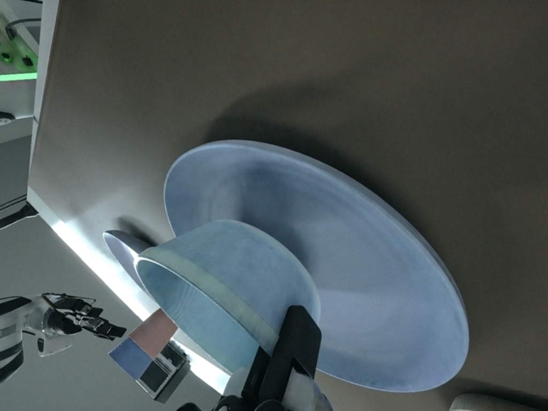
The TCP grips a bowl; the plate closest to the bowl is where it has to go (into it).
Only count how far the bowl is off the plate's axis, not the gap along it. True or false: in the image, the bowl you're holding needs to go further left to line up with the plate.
False
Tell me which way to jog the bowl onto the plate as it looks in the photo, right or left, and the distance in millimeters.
Right, 16 millimeters
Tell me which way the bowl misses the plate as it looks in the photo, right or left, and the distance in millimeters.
Left, 16 millimeters
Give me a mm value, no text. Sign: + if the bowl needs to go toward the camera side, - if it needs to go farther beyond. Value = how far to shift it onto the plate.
-11
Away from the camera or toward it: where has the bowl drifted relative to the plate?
Toward it
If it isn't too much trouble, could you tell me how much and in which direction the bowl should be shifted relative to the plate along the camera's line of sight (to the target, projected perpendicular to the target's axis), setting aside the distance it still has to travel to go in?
11 mm away from the camera
